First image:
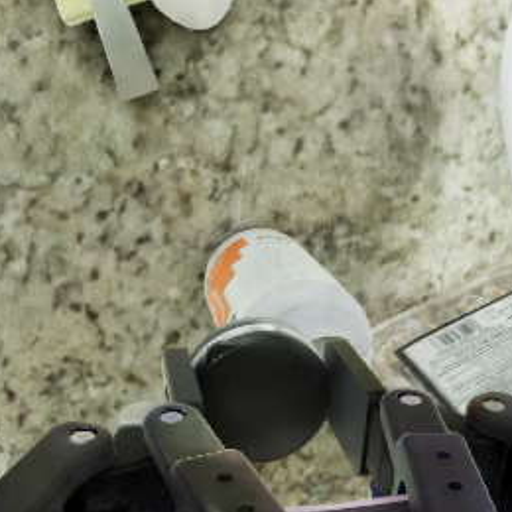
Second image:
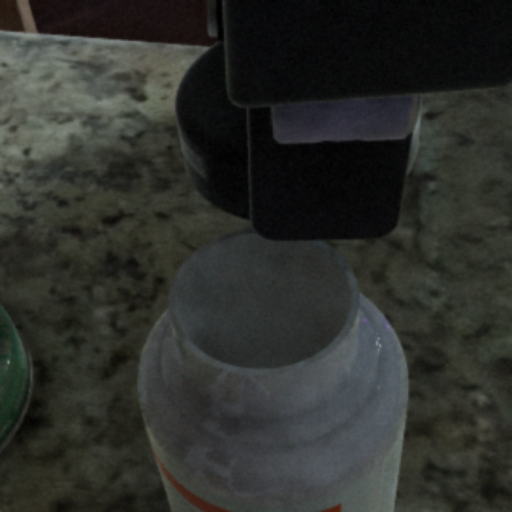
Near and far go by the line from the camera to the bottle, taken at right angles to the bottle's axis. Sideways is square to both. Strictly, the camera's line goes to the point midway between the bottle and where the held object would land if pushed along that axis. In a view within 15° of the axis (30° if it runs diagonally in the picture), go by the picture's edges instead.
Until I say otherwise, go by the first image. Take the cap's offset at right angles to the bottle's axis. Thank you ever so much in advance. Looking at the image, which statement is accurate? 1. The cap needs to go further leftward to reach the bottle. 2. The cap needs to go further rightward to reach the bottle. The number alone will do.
2

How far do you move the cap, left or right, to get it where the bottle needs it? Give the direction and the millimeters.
18.6 mm right

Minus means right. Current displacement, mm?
18.6 mm

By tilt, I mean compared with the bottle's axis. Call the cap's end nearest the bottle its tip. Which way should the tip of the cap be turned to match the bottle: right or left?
Left

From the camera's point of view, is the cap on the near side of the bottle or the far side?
The near side.

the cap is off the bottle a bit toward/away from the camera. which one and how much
toward, 19.0 mm
